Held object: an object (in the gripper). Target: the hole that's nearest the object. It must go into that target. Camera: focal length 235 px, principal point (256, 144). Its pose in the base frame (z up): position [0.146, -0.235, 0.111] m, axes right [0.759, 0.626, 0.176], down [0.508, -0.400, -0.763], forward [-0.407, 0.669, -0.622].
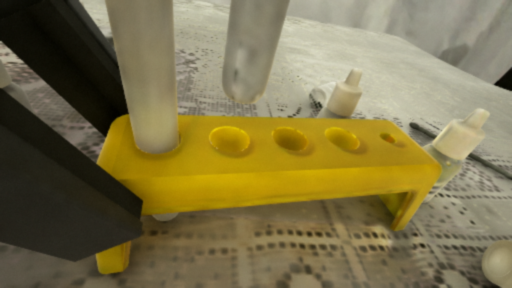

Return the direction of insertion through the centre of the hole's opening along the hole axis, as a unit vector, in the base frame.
[0.00, 0.00, -1.00]
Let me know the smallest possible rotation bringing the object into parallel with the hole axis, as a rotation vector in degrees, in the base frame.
[2, -1, 0]
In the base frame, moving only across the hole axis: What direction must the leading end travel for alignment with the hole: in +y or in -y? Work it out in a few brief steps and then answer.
Move right ≈ -2.1 mm, along [0.78, 0.63, 0.00]
Move away from the camera ≈ -0.1 mm, along [-0.63, 0.78, 0.00]
y: -2.1 × 0.63 + -0.1 × 0.78 = -1.4 mm
=> -y
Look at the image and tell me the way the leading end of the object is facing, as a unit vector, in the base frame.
[-0.02, -0.03, -1.00]
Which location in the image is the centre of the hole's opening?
(229, 138)
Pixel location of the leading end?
(241, 96)
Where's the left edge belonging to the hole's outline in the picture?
(210, 135)
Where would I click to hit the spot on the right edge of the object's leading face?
(259, 100)
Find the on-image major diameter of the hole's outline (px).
39 px
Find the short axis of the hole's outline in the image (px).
24 px
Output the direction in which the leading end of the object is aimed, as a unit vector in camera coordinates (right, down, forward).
[-0.21, 0.76, 0.61]
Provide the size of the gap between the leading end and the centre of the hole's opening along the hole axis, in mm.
19.7 mm
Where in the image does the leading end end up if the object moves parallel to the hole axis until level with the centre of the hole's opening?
(235, 139)
